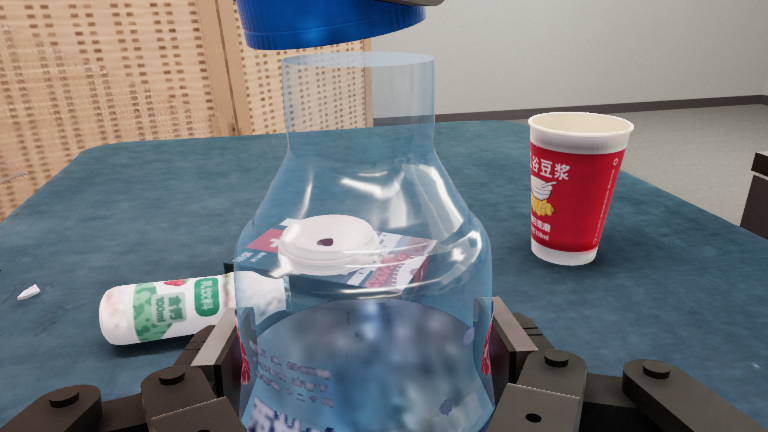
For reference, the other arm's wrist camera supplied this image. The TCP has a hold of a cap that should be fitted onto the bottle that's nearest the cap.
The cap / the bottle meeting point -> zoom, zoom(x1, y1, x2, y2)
zoom(200, 0, 560, 360)
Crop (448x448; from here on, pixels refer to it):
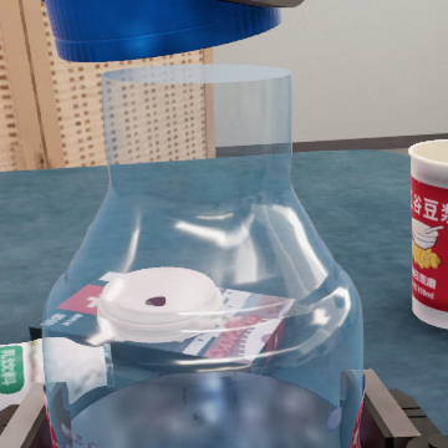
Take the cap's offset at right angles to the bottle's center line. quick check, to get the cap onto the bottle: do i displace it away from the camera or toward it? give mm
toward the camera, 5.7 mm
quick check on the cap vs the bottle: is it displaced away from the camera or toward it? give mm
away from the camera, 5.7 mm
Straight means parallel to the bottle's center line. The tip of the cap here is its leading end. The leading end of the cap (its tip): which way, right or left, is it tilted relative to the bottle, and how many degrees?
Right, 7°
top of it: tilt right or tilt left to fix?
right
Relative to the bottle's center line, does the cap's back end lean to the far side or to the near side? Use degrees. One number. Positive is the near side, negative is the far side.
5
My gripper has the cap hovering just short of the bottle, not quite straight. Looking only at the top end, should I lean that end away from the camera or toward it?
Away from the camera.
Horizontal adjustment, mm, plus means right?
4.5 mm
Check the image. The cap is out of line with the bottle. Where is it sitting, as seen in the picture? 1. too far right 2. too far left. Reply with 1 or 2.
2
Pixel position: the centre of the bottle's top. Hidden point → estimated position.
[196, 71]
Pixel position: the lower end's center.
[170, 36]
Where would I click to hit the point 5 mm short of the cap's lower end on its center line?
[165, 7]
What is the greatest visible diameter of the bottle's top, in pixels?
191 px
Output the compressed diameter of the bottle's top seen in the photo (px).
20 px
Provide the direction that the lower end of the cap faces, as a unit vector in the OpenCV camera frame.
[0.14, 0.87, 0.46]
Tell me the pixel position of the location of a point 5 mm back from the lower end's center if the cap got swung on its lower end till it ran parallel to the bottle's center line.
[169, 7]
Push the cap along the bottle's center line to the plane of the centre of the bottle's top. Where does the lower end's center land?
[171, 68]
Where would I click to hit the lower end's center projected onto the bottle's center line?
[195, 38]
